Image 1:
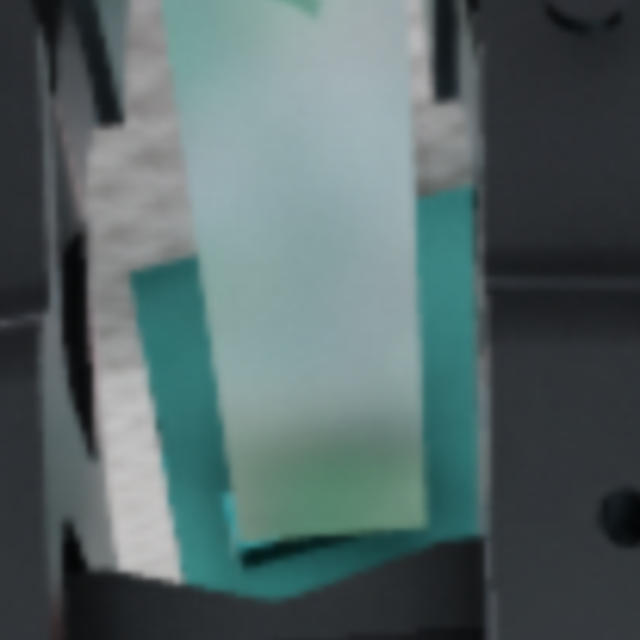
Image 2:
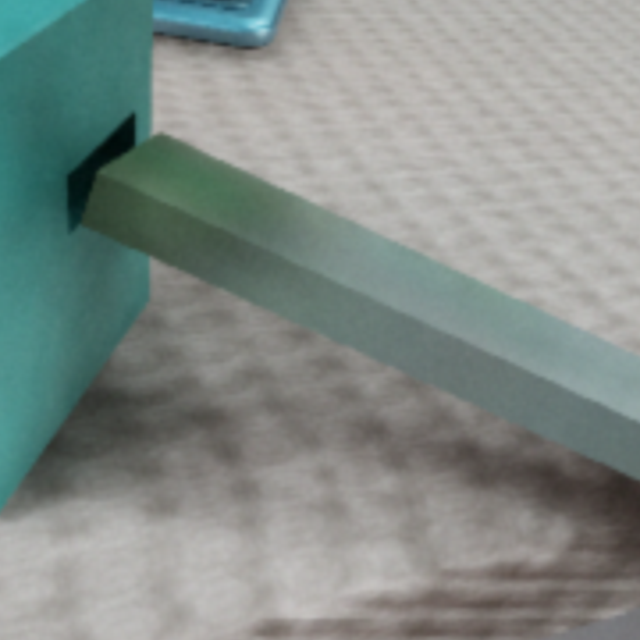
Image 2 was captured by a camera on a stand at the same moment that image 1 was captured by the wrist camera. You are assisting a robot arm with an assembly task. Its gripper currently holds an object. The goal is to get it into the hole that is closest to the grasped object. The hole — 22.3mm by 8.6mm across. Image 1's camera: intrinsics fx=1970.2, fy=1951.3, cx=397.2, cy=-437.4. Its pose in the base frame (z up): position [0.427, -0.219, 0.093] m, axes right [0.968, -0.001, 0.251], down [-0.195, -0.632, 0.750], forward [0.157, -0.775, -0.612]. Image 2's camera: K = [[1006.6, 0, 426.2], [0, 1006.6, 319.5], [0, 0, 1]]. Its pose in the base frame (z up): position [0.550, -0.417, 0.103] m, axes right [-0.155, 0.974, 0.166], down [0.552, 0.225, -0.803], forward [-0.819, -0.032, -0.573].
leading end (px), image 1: [331, 502]
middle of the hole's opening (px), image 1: [322, 507]
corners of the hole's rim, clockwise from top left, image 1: [222, 494], [404, 445], [423, 519], [236, 571]
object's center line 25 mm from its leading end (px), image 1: [320, 388]
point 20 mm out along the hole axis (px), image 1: [316, 461]
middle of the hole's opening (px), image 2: [104, 169]
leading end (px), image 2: [122, 174]
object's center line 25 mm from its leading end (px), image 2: [291, 252]
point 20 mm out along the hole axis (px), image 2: [246, 201]
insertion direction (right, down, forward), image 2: [-0.97, -0.23, 0.03]
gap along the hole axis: 3 mm
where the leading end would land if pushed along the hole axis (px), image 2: [100, 169]
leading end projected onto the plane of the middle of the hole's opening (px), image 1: [332, 508]

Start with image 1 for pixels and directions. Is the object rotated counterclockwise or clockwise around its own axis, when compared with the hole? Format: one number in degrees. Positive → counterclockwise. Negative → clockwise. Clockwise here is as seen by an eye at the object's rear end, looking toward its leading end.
-10

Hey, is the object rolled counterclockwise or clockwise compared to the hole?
clockwise

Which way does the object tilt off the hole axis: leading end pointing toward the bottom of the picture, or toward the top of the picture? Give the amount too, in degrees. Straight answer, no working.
13° down

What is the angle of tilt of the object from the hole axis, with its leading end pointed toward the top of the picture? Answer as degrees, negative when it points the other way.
-13

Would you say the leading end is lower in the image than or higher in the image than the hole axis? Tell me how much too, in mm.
0 mm
